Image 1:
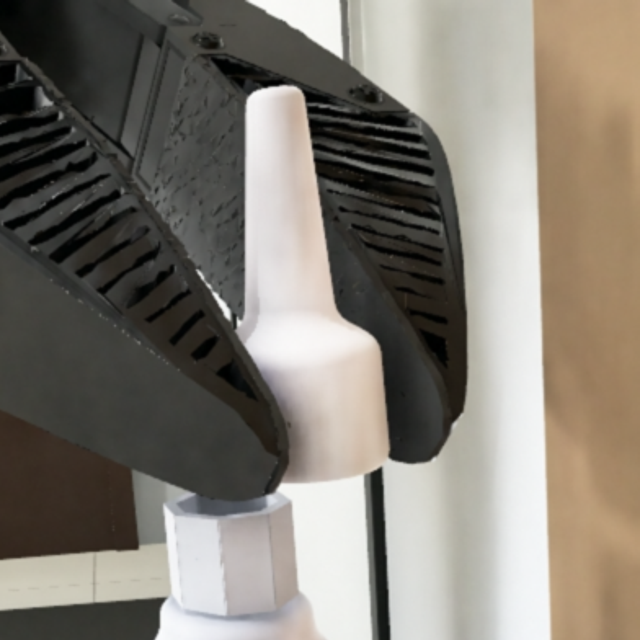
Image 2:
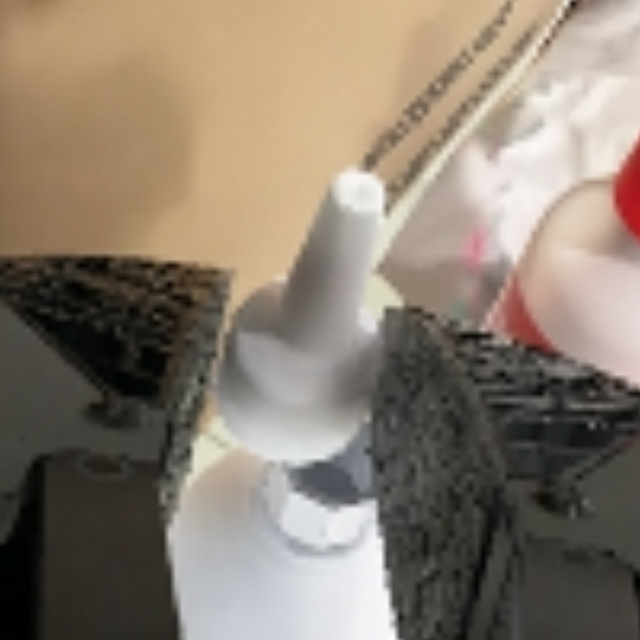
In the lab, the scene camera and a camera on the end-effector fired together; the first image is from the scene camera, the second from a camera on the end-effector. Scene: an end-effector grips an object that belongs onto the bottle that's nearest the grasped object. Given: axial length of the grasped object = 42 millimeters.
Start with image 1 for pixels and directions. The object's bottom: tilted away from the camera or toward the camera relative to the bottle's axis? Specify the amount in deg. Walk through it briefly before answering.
If it were straight, the object would be seen about 77° from end-on
It's seen about 76° from end-on
Its back end leans 77 - 76 = 1° toward the camera, so its bottom points away from the camera
Answer: away, 1°
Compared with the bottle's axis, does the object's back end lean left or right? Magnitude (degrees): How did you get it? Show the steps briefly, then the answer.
Bottom at [300, 465]
30 mm back along its center line: [281, 202]
If it were straight, that would be at [280, 203]
The difference has a component of 1.4 px right
At about 9.33 px/mm, that's 1.4 / 9.33 = 0.2 mm
Its back end leans asin(0.2 / 30) = 0° that way
Answer: 0°
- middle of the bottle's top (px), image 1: [226, 502]
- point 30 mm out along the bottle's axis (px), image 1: [204, 246]
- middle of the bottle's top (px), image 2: [335, 457]
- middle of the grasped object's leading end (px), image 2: [288, 399]
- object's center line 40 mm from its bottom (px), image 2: [354, 201]
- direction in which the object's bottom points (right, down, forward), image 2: [-0.21, 0.62, 0.75]
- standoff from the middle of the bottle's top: 3.8 mm
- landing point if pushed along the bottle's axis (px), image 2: [283, 414]
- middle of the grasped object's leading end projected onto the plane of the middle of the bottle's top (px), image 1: [302, 497]
